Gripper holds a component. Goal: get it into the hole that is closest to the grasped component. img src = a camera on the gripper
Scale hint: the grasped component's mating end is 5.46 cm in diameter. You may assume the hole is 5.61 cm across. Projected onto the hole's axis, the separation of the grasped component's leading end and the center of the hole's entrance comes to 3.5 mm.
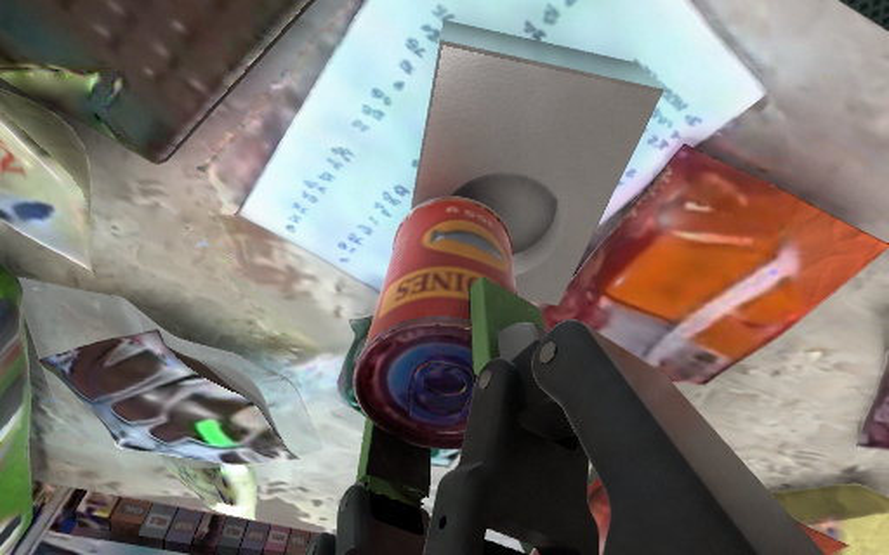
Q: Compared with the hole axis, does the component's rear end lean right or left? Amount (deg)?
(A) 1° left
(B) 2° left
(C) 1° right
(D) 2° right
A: B
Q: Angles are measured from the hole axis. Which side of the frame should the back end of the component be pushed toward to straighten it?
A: Right
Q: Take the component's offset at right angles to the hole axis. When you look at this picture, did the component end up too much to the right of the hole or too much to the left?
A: left
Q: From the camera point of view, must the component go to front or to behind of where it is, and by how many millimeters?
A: To front, 8.2 mm
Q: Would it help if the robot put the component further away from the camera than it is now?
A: No
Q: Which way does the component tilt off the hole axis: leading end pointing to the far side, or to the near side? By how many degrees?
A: 7° to the far side
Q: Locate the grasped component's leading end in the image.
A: (452, 251)
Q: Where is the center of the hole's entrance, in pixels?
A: (499, 229)
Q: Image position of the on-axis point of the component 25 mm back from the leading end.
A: (449, 281)
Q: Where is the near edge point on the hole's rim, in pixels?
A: (499, 173)
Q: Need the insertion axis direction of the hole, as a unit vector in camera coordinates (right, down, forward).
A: [0.02, -0.64, 0.77]
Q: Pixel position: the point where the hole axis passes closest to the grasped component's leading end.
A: (500, 234)
